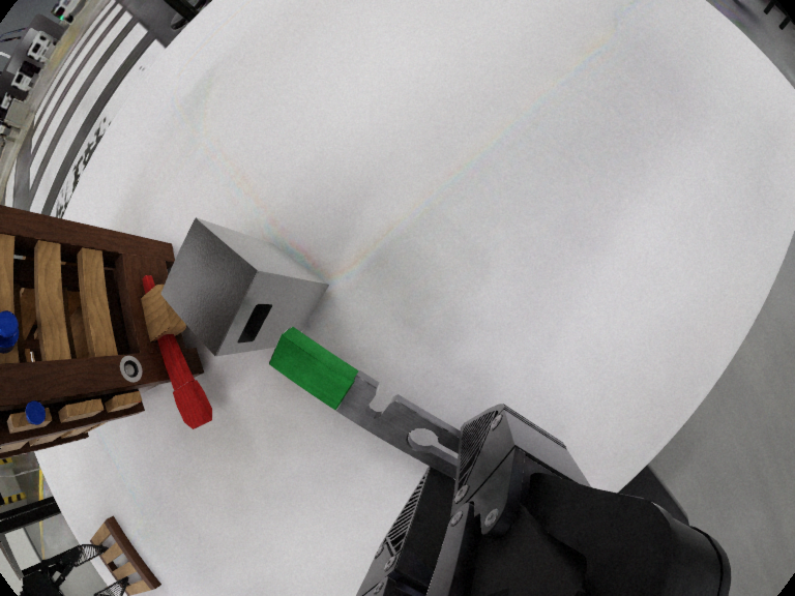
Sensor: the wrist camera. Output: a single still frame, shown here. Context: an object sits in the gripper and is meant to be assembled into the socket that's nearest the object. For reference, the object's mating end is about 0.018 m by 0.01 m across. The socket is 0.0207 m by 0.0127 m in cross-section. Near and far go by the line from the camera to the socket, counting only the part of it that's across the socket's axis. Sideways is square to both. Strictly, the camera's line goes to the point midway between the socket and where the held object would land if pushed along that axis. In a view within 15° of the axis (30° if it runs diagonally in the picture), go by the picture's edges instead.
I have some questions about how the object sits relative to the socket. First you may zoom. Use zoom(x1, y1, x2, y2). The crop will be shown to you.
zoom(190, 250, 440, 500)
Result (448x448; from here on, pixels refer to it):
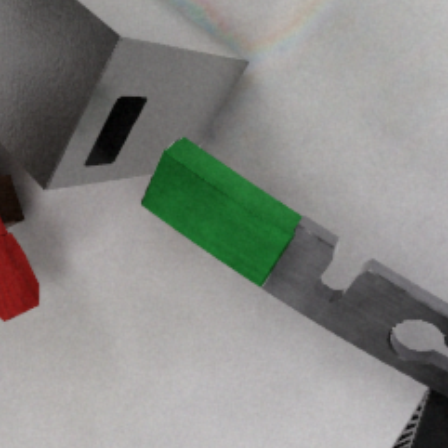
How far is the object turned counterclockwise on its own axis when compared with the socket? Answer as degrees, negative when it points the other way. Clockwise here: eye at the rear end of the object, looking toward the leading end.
15
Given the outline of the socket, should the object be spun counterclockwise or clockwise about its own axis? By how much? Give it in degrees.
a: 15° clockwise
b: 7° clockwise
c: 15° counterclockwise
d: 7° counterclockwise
a
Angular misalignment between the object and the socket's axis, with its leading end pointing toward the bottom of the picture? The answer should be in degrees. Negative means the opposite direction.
5
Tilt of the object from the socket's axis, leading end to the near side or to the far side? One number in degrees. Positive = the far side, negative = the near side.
-9
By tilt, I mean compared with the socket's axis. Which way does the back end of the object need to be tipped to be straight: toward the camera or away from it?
The back end needs to be tipped toward the camera.
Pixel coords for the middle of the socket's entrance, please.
(115, 131)
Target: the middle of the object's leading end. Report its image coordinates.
(160, 170)
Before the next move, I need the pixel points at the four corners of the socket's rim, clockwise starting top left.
(119, 95), (149, 97), (113, 163), (82, 167)
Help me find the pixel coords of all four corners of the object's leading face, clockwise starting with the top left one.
(162, 149), (183, 133), (159, 188), (138, 205)
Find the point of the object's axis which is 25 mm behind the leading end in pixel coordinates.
(247, 230)
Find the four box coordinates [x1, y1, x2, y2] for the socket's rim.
[82, 95, 149, 167]
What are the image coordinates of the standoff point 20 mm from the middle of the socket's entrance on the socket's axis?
(172, 180)
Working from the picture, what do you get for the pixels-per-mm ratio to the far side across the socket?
2.0
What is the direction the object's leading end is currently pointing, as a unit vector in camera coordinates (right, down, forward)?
[-0.84, -0.54, 0.04]
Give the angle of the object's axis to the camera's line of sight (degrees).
76
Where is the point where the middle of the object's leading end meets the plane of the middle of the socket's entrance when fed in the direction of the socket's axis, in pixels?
(115, 130)
